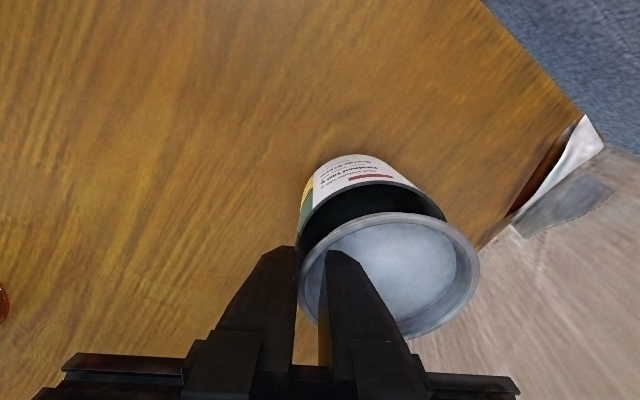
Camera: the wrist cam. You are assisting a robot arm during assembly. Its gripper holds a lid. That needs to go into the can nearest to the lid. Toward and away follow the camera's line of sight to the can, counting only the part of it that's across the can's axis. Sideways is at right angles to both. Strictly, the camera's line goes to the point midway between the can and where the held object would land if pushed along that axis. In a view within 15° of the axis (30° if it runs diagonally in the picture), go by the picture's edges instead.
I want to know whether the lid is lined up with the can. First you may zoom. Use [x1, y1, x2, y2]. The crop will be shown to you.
[210, 80, 510, 380]
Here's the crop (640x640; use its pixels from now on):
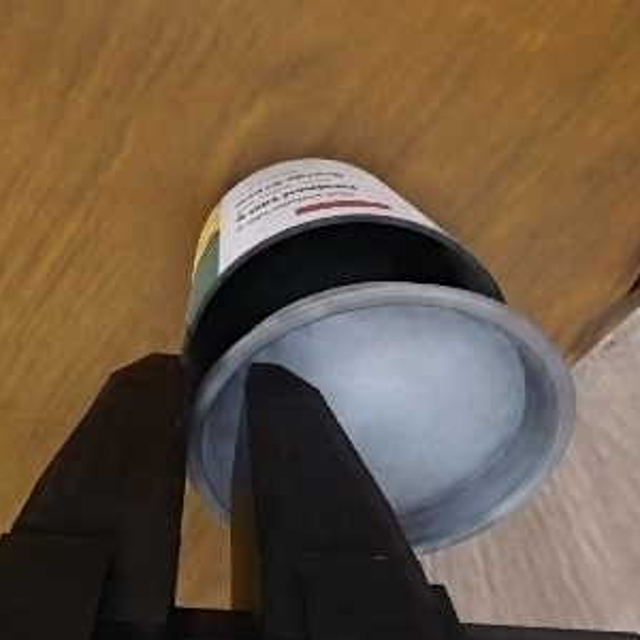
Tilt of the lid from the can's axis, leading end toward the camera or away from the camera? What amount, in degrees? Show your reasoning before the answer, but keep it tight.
Leading end at (364, 415)
10 mm back along its center line: (378, 459)
If it were straight, that would be at (379, 453)
The difference has a component of 5.6 px away from the camera
At about 4.61 px/mm, that's 5.6 / 4.61 = 1.2 mm
Its rear end leans asin(1.2 / 10) = 7° that way, so its leading end points toward the camera
So: Toward, 7°
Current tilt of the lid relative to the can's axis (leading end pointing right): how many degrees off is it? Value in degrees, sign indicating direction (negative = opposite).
3
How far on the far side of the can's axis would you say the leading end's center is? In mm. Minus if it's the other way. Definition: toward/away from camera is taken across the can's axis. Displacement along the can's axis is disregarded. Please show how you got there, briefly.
Leading end at (364, 415), can at (346, 373)
Gap along the axis ≈ 6.5 mm
Pushed straight in, it lands at (356, 393)
Its miss has a component of 22.8 px away from the camera
Scale that way ≈ 4.23 px/mm
Offset = 22.8 / 4.23 = 5.4 mm
So: 5.4
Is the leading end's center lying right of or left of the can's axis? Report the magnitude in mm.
Right, 0.4 mm
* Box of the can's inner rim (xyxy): [188, 222, 505, 494]
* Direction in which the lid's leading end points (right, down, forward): [-0.02, -0.48, 0.88]
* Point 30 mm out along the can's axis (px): (392, 494)
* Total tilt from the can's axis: 8°
